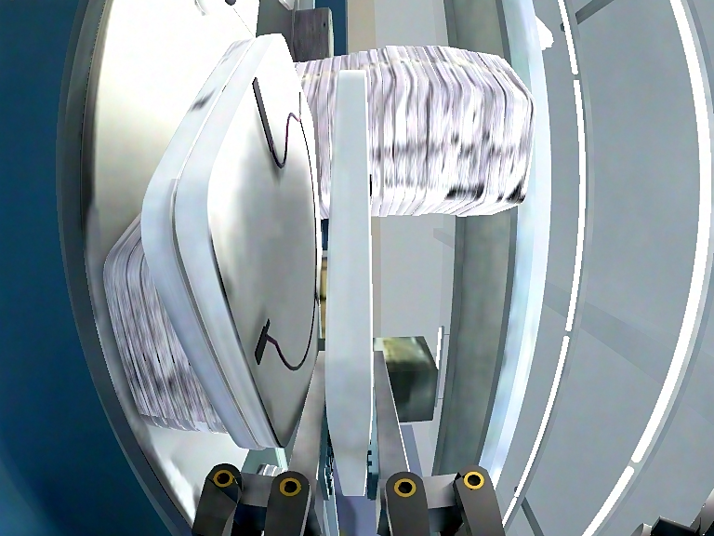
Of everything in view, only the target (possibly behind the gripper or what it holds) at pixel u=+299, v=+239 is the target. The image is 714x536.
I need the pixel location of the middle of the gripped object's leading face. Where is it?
(344, 288)

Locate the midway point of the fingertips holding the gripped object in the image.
(351, 375)

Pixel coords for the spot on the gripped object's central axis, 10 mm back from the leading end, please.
(359, 288)

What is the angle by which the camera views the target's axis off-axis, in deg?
79.2

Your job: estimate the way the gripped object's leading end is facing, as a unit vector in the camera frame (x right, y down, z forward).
[-1.00, 0.00, 0.00]

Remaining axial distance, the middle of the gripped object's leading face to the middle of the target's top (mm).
31 mm

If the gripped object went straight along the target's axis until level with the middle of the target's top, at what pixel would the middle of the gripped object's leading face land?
(298, 289)

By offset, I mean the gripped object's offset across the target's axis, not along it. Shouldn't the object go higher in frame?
Yes

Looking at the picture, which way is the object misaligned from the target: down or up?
Down

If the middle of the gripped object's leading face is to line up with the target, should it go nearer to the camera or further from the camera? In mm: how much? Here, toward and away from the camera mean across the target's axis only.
Unclear from this view: somewhere between 3 mm further and 18 mm further. A closer look or another angle would help.

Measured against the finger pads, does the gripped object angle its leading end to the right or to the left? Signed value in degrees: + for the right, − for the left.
-89.9

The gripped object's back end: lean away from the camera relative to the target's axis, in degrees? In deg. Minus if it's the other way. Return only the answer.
0.7

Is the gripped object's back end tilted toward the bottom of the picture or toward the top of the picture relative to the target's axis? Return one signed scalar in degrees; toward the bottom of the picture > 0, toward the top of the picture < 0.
0.9

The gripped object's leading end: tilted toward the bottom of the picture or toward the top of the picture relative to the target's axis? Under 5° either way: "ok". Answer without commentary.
ok
